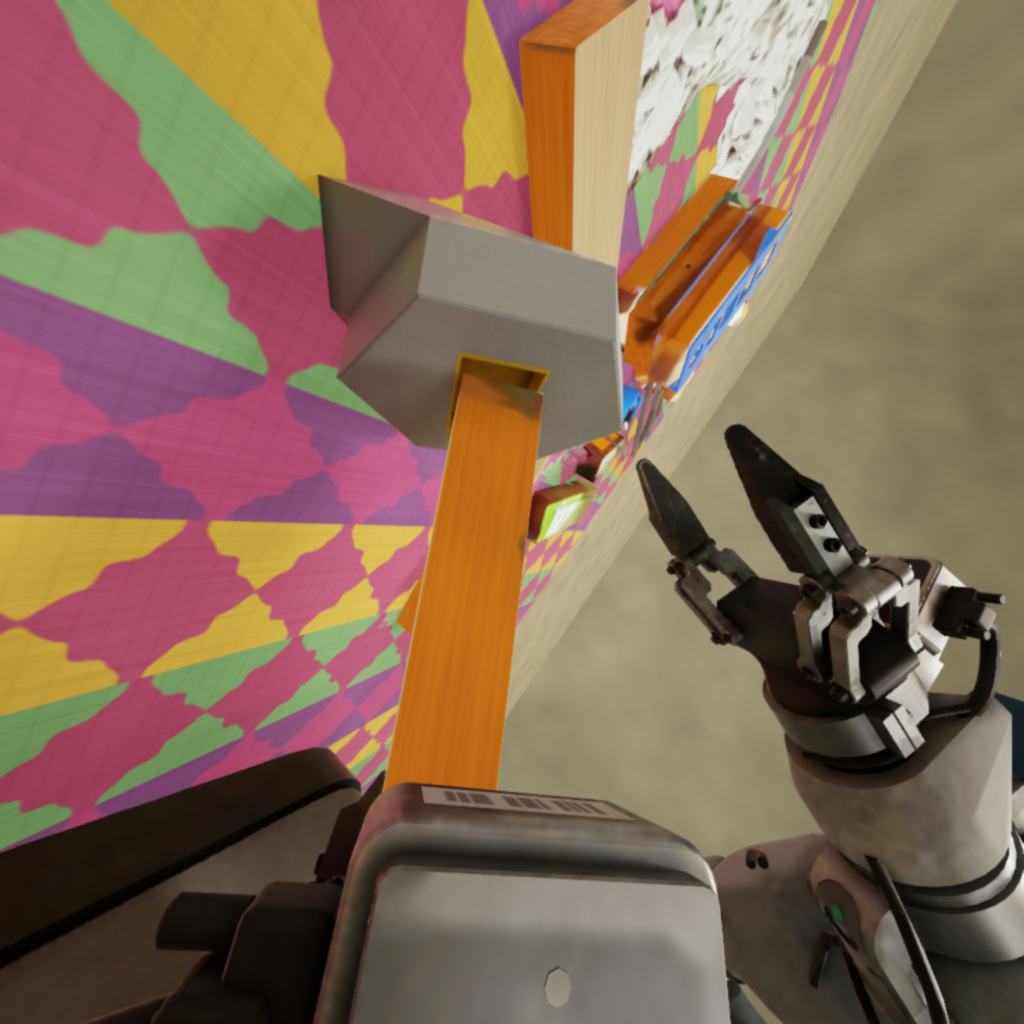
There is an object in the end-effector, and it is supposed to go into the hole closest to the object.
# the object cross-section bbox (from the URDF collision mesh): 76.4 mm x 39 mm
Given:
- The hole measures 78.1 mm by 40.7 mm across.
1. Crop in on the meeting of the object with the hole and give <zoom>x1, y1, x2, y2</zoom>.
<zoom>180, 220, 790, 830</zoom>
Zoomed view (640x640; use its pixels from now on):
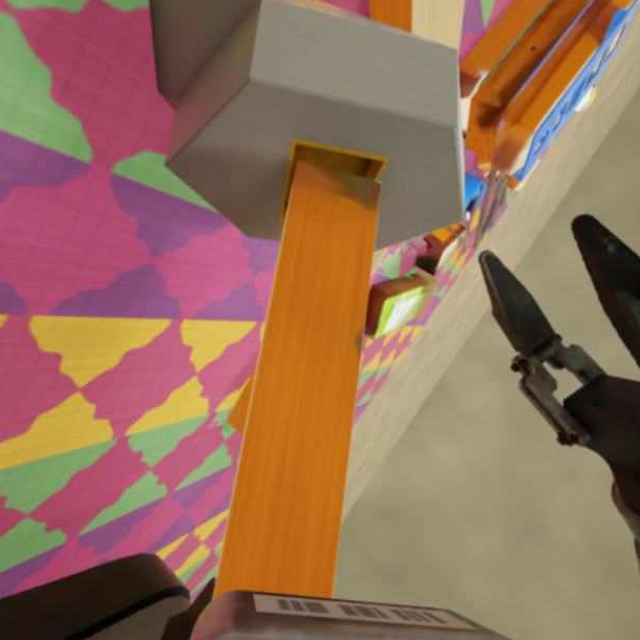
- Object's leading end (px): [325, 209]
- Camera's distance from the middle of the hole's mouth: 23.5 cm
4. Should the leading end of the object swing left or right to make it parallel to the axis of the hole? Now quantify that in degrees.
Left, 4°
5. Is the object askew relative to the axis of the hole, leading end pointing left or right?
Right
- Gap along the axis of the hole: 8.3 mm
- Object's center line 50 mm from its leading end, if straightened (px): [317, 300]
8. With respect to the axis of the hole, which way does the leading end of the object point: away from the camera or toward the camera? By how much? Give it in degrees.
Away, 1°
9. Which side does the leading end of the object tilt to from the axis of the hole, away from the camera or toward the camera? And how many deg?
Away, 1°
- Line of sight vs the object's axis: 60°
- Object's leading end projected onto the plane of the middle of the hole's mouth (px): [326, 196]
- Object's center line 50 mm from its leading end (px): [310, 298]
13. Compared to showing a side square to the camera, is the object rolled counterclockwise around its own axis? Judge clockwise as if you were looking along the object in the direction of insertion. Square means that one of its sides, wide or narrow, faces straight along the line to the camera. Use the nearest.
No
